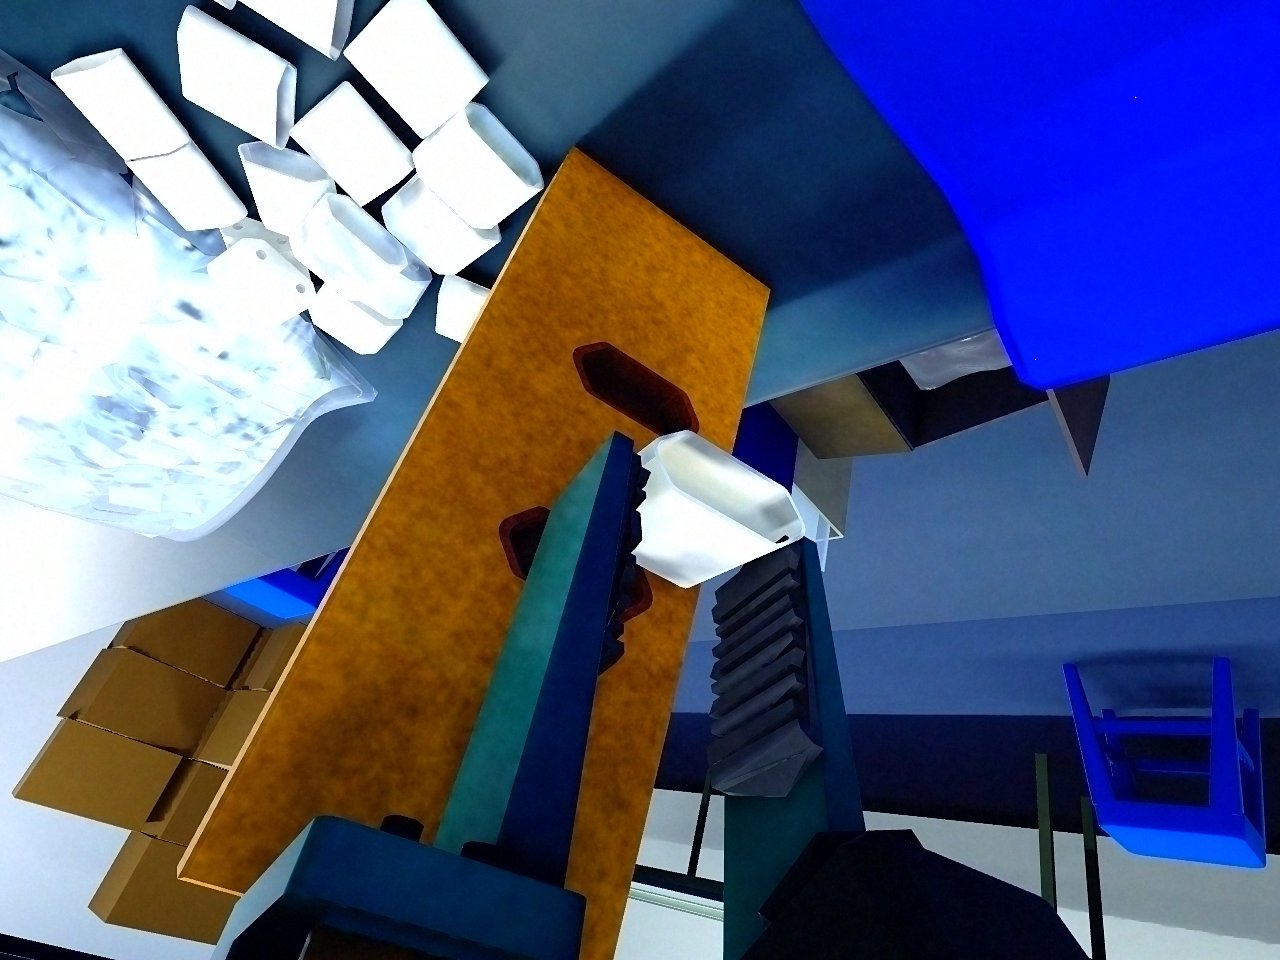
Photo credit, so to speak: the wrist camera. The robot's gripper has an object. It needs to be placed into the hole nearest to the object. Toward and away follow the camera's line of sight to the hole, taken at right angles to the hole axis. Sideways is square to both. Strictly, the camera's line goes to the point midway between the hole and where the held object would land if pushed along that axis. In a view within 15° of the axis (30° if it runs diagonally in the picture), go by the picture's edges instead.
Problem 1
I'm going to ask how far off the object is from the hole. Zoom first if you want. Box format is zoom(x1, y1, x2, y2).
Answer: zoom(450, 420, 790, 760)
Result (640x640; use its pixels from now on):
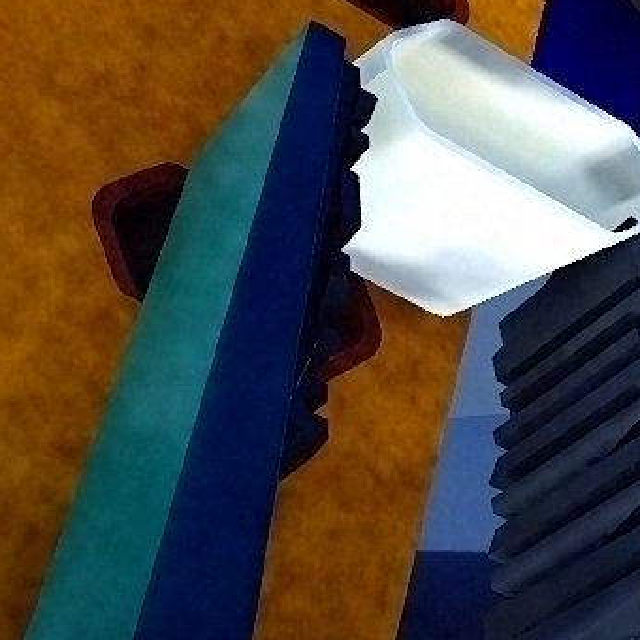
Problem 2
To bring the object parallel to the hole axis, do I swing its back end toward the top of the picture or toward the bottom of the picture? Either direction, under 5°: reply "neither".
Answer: neither
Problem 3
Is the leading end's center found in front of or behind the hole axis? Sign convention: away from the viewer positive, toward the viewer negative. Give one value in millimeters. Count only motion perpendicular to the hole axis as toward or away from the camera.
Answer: 0.4
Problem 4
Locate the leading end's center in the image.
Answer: (369, 225)
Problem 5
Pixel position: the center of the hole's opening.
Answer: (243, 273)
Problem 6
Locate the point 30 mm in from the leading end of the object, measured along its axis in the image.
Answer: (524, 134)
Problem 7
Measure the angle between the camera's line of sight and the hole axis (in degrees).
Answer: 31°
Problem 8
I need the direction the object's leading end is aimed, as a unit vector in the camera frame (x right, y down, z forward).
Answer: [-0.50, 0.36, 0.78]
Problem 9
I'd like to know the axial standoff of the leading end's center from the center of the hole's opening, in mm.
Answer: 29.7 mm
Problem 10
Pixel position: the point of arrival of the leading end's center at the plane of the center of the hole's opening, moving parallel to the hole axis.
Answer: (254, 288)
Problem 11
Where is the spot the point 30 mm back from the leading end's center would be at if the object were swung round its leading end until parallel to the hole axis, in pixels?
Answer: (526, 138)
